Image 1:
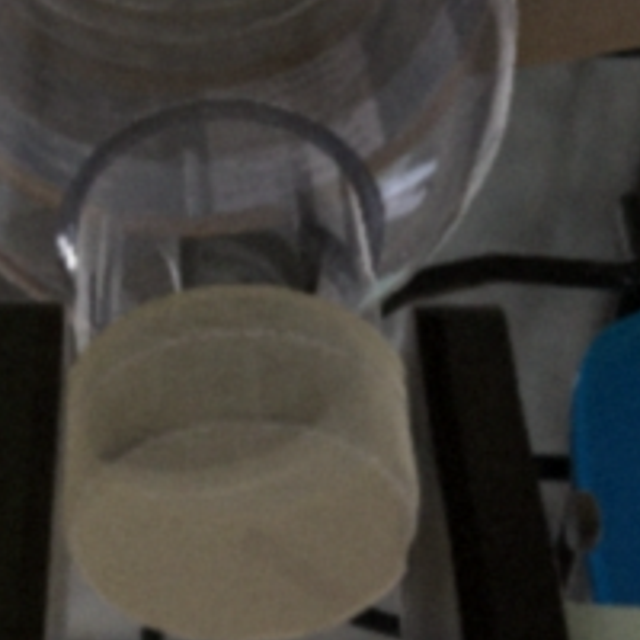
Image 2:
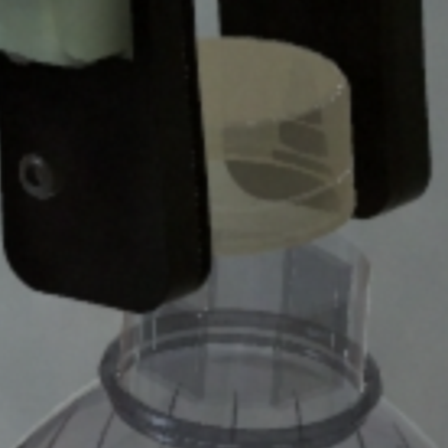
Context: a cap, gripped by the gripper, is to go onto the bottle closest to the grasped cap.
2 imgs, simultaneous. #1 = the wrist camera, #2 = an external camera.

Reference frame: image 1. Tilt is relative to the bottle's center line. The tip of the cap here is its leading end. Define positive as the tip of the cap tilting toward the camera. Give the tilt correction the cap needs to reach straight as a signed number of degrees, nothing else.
-5.5

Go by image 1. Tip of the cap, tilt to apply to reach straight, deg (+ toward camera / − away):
-5.5°

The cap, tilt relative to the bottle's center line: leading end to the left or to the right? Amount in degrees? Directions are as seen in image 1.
1.1 degrees right

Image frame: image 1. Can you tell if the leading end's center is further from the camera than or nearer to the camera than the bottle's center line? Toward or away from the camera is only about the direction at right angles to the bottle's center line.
Further
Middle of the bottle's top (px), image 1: (226,321)
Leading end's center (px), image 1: (235,411)
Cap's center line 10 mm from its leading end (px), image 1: (240,508)
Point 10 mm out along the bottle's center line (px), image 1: (232,401)
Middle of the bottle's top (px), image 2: (247,275)
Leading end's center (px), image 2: (216,204)
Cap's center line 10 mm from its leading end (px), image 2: (215,110)
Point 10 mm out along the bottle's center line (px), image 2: (253,185)
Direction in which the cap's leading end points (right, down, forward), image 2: [0.04, 0.94, 0.35]
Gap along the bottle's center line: 6.5 mm
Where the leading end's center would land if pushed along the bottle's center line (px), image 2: (213,263)
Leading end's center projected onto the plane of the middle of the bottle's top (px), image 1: (230,360)

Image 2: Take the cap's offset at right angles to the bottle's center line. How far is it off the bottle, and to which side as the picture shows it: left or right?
3.5 mm to the left
